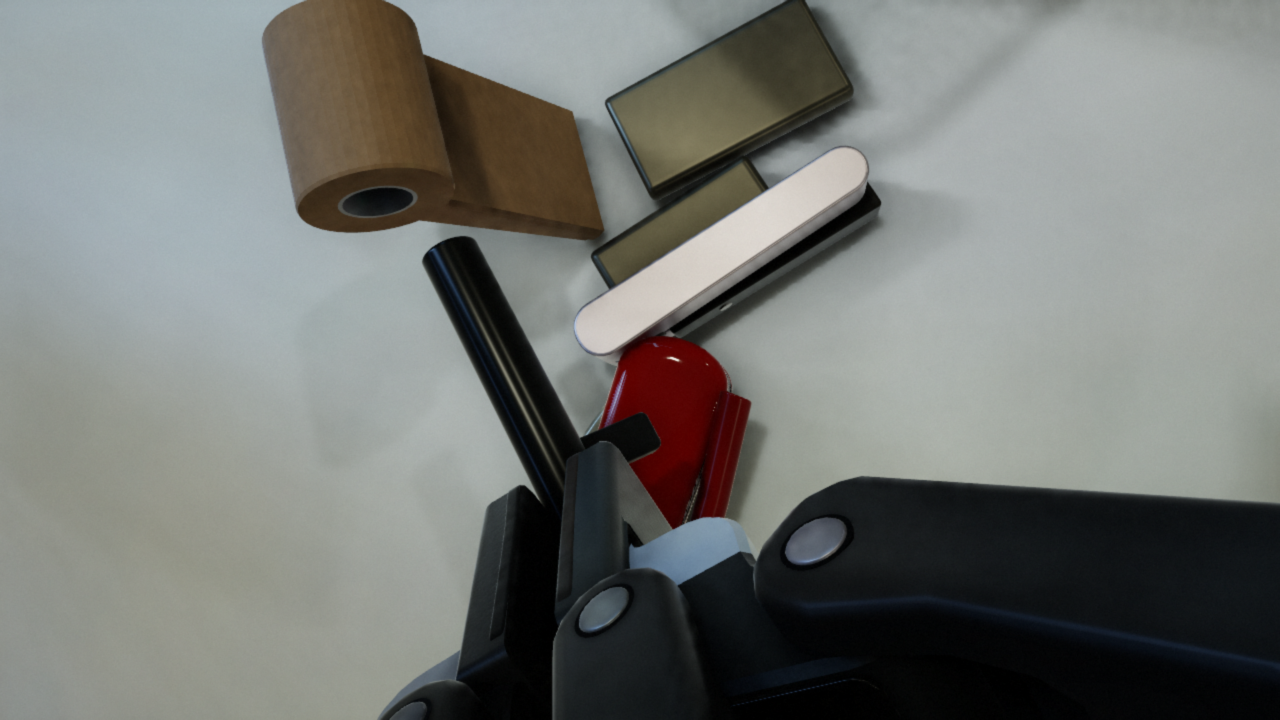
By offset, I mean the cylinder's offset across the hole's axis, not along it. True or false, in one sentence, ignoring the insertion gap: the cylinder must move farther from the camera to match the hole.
True, it must move farther from the camera.
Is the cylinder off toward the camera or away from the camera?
toward the camera
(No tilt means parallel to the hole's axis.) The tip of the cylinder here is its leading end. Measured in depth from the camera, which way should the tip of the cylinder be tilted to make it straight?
Toward the camera
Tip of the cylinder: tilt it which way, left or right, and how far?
12° to the right
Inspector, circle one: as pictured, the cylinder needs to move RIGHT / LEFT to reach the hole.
Left
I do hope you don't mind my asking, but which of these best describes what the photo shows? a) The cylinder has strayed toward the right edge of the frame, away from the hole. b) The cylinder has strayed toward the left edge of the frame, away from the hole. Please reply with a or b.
a
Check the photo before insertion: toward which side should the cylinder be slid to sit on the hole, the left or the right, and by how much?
The left, 8.5 mm
